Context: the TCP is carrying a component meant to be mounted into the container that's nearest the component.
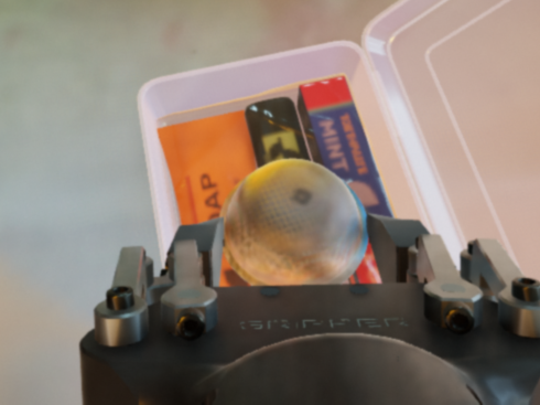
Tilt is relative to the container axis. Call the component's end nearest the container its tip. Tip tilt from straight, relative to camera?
13° toward the camera.

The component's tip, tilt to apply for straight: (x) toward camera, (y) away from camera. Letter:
y

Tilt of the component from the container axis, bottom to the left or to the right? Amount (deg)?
right, 3 deg

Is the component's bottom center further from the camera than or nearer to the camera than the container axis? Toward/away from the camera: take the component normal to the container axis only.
nearer

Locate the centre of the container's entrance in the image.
(292, 222)

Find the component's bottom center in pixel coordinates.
(293, 225)

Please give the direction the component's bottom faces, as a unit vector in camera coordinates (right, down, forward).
[0.02, 0.68, 0.74]

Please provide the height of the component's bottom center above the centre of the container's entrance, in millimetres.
11.0 mm

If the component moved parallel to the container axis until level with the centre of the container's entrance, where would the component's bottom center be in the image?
(291, 233)
